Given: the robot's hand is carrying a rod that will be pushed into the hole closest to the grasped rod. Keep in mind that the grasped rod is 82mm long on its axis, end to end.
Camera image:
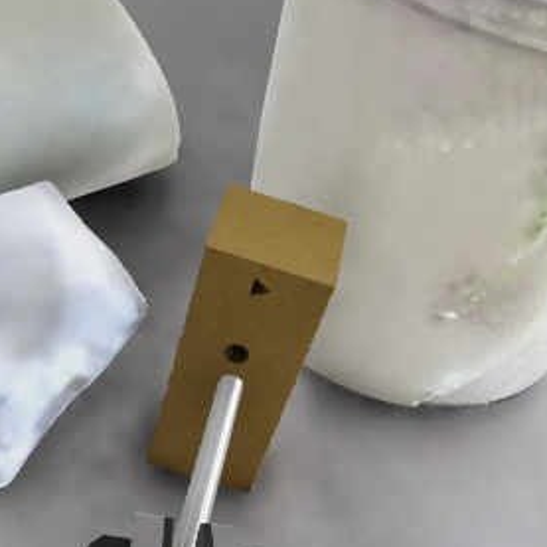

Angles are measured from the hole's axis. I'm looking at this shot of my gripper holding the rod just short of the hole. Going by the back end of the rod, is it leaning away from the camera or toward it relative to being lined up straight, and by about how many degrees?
Toward the camera, 2°

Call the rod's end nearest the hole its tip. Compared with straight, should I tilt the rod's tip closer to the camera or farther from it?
Closer to the camera.

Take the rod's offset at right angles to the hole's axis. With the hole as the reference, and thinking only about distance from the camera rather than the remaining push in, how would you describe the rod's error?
Closer to the camera than the target

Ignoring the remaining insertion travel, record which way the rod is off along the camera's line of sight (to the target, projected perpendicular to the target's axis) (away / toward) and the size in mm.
Toward, 5 mm

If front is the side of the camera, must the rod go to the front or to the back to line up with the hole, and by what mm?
To the back, 5 mm.
